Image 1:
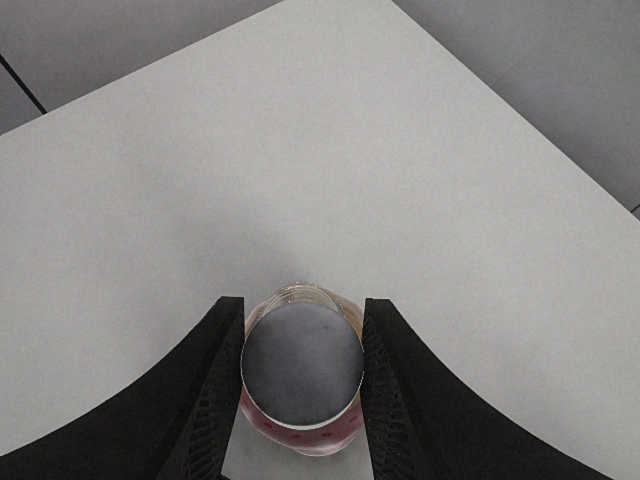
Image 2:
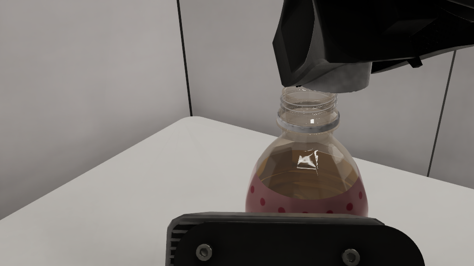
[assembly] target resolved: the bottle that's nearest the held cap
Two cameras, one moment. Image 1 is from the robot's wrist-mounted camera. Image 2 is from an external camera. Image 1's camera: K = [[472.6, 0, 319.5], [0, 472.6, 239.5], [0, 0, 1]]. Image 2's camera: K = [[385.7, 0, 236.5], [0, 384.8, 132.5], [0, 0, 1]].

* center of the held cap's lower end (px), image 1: (303, 368)
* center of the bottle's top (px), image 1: (300, 319)
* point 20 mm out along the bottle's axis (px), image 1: (296, 298)
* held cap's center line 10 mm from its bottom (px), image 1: (302, 361)
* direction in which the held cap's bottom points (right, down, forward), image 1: [-0.01, 0.44, 0.90]
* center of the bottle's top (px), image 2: (308, 89)
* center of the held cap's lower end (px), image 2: (331, 80)
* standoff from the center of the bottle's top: 9.4 mm
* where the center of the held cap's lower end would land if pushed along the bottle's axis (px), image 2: (330, 101)
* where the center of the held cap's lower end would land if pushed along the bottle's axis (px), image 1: (305, 375)
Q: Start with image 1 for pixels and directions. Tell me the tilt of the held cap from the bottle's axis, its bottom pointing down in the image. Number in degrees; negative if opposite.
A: +0.2
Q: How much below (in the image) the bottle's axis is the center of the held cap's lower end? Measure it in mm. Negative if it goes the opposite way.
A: +16.0
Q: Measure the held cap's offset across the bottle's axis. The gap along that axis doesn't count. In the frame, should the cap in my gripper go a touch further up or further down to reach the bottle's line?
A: up
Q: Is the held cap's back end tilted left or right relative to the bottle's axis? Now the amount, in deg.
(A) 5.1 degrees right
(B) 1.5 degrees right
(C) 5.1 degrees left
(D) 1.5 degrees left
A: B
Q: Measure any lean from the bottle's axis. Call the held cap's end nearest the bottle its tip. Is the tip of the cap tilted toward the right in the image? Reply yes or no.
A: no
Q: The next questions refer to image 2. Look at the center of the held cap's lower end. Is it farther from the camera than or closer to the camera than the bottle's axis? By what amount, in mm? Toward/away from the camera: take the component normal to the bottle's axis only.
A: 12.7 mm closer
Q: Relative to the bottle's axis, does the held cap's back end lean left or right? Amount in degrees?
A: 1.2 degrees right
